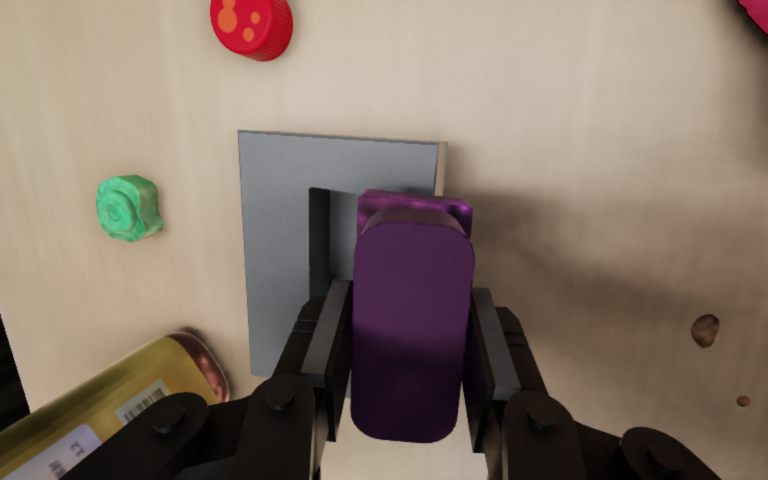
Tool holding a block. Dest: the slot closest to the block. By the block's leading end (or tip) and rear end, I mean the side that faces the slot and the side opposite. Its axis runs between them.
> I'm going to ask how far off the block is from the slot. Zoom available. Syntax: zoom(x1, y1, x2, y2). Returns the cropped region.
zoom(250, 10, 670, 430)
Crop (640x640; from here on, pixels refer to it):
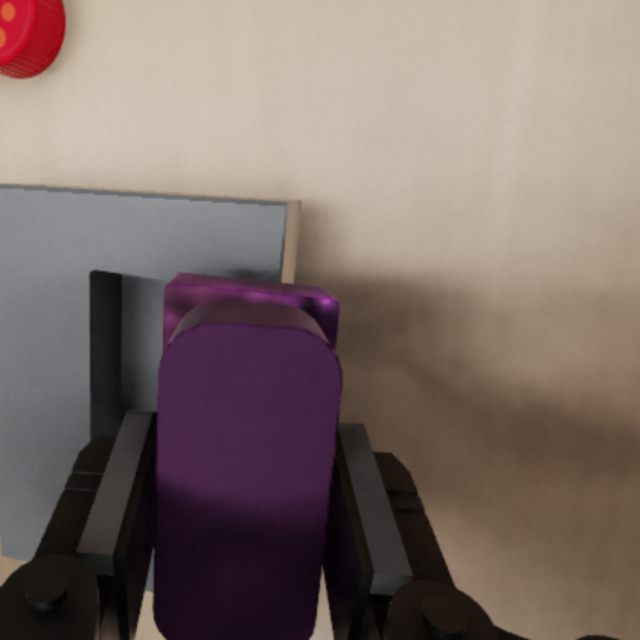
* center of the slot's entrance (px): [146, 401]
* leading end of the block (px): [241, 424]
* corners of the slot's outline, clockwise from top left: [89, 269], [214, 282], [200, 524], [90, 501]
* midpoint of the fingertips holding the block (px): [240, 475]
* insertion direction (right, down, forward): [0.26, -0.26, 0.93]
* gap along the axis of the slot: 15.6 mm
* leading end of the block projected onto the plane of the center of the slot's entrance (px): [254, 400]

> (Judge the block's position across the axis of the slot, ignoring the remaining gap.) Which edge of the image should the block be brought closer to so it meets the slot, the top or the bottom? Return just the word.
bottom

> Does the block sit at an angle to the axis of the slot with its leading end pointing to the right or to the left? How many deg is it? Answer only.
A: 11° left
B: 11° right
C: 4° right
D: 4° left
A

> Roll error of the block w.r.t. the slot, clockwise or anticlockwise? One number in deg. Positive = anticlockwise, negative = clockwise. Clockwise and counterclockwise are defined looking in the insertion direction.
1

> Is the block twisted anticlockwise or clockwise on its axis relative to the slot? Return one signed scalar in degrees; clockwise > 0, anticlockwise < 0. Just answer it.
-1
